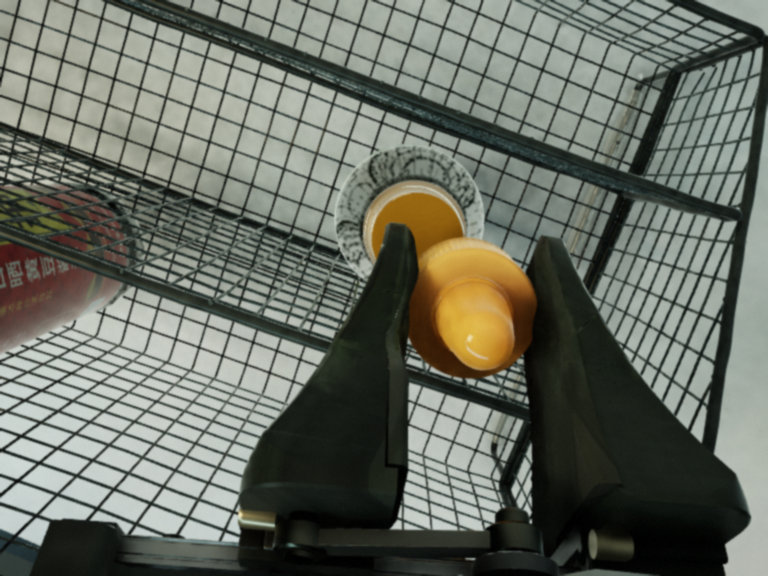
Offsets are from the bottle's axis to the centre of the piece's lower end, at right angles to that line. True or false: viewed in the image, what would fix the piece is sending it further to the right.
False
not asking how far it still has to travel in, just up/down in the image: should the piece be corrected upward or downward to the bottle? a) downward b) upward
b
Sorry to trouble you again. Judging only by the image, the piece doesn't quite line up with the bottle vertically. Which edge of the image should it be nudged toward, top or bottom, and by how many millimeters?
Top, 12.9 mm
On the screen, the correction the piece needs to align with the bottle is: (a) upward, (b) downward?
(a) upward
